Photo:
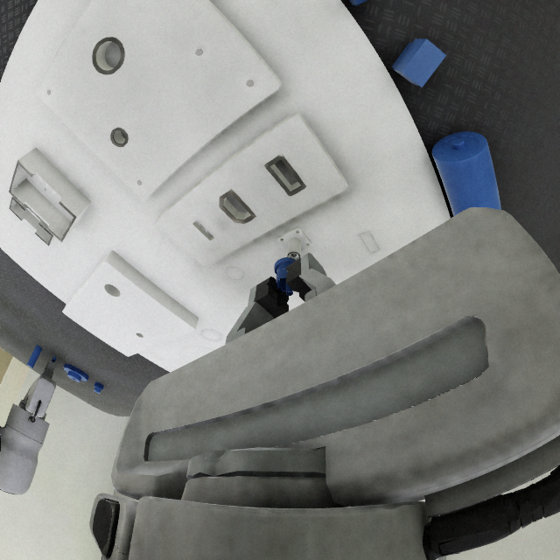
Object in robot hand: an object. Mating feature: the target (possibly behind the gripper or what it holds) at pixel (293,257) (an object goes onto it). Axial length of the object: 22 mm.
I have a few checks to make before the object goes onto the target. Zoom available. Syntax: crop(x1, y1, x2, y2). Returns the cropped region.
crop(240, 230, 340, 330)
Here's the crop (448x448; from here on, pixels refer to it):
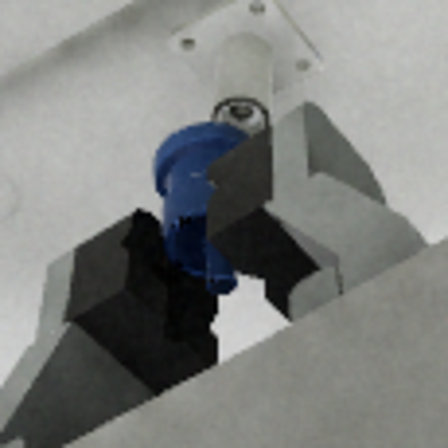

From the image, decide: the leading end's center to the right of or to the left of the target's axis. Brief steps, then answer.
Leading end at x=206, y=160, target at x=240, y=121
Gap along the axis ≈ 10.7 mm
Pushed straight on, it lands at x=211, y=107
Its miss has a component of 30.1 px to the left
Scale that way ≈ 7.15 px/mm
Offset = 30.1 / 7.15 = 4.2 mm
Final answer: left

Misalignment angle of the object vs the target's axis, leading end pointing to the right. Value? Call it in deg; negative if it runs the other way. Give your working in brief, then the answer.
Leading end at x=206, y=160
20 mm back along its center line: x=221, y=273
If it were straight, that would be at x=195, y=274
The difference has a component of 25.9 px to the right
At about 8.18 px/mm, that's 25.9 / 8.18 = 3.2 mm
Its rear end leans asin(3.2 / 20) = 9° that way, so its leading end points to the left
Final answer: -9

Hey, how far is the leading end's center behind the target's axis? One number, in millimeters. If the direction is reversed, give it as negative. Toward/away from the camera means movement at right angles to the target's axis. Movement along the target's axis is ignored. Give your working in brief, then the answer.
Leading end at x=206, y=160, target at x=240, y=121
Gap along the axis ≈ 10.7 mm
Pushed straight on, it lands at x=211, y=107
Its miss has a component of 11.5 px toward the viewer
Scale that way ≈ 5.4 px/mm
Offset = 11.5 / 5.4 = 2.1 mm
Final answer: -2.1
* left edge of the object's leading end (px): x=152, y=162
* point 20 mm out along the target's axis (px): x=233, y=225
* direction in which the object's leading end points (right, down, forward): [-0.07, -0.72, 0.69]
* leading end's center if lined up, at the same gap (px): x=236, y=175
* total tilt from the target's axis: 9 degrees
